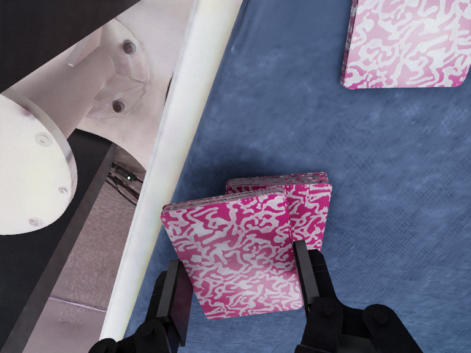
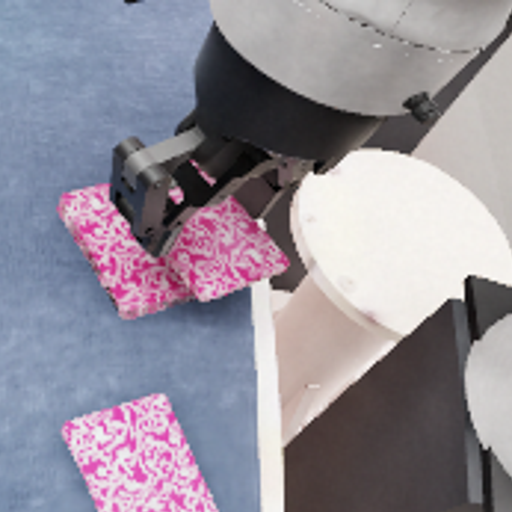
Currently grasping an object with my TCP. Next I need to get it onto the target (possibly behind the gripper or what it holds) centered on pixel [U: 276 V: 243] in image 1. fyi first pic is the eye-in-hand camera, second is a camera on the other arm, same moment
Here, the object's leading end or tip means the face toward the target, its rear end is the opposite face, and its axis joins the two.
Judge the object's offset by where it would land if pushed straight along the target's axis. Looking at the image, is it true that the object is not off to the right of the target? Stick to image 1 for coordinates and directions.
Yes
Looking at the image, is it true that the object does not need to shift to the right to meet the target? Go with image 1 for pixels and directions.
No
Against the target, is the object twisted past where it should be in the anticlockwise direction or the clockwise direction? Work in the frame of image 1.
anticlockwise
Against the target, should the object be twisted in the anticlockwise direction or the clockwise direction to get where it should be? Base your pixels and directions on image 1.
clockwise
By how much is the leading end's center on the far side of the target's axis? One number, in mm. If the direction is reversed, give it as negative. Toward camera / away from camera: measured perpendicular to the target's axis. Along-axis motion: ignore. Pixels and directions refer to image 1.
-17
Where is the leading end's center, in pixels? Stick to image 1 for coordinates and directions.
(240, 259)
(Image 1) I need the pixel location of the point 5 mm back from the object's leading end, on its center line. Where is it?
(240, 266)
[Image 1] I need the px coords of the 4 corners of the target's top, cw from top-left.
(226, 187), (334, 183), (314, 287), (230, 291)
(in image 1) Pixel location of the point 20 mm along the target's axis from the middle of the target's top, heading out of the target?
(281, 269)
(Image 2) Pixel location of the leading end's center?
(197, 226)
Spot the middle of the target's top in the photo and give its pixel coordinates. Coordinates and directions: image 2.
(139, 237)
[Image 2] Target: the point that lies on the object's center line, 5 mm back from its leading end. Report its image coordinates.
(200, 222)
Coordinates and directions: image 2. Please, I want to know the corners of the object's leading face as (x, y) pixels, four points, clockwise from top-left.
(104, 189), (192, 158), (289, 270), (202, 304)
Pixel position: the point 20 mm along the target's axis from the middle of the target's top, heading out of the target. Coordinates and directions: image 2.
(144, 219)
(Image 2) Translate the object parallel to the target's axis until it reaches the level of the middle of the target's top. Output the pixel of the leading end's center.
(189, 248)
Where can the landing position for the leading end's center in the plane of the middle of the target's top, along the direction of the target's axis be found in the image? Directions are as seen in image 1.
(237, 228)
